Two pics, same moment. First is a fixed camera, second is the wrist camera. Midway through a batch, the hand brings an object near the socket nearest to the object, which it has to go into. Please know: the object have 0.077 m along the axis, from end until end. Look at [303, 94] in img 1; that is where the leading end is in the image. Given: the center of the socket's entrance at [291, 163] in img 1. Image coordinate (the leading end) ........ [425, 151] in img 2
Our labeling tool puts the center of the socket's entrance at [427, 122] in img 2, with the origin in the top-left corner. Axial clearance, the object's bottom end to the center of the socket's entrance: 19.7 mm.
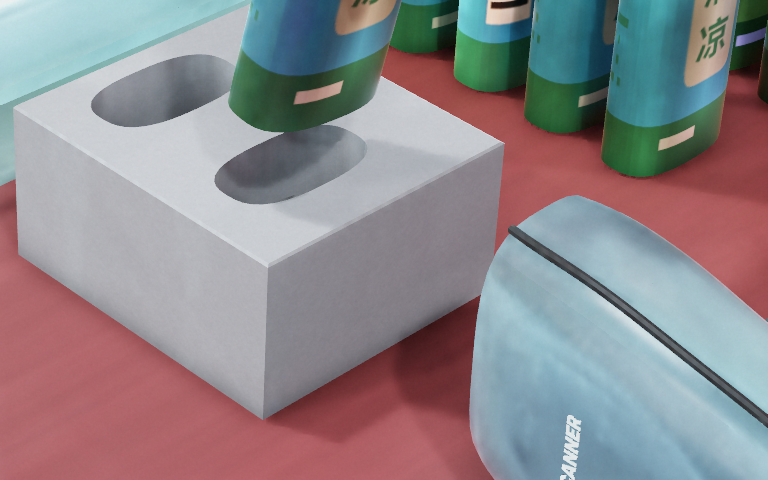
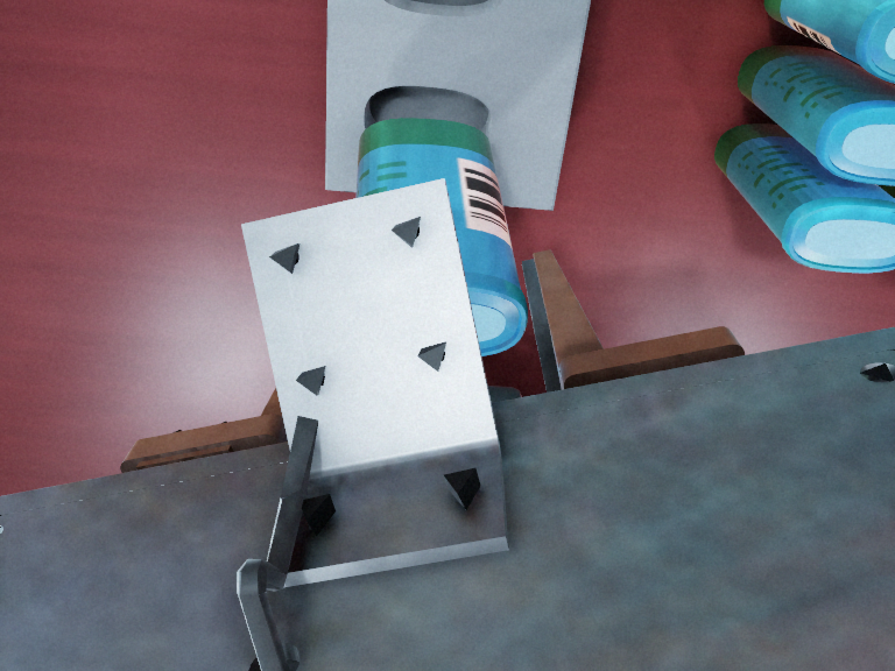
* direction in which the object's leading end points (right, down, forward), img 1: [-0.23, 0.77, 0.60]
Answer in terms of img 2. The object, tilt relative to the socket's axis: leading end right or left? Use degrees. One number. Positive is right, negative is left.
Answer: -5
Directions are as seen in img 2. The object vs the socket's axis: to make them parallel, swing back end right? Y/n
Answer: no
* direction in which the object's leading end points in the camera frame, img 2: [-0.06, -0.67, 0.74]
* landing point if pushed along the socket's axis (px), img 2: [427, 131]
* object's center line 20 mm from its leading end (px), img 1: [322, 20]
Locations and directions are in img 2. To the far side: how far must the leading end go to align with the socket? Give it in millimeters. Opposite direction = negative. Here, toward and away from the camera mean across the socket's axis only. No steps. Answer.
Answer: -2.7
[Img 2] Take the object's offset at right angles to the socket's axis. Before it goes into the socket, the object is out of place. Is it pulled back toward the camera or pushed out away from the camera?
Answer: Pushed out
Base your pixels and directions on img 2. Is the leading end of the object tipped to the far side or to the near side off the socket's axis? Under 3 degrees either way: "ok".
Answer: near side
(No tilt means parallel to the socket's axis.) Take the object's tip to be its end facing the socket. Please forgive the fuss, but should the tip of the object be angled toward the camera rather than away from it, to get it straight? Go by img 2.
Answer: No
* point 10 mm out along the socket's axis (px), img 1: [293, 126]
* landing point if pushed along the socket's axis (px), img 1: [300, 168]
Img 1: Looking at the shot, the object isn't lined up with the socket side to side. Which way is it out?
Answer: Right
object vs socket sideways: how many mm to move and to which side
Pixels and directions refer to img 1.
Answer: 2.0 mm, left
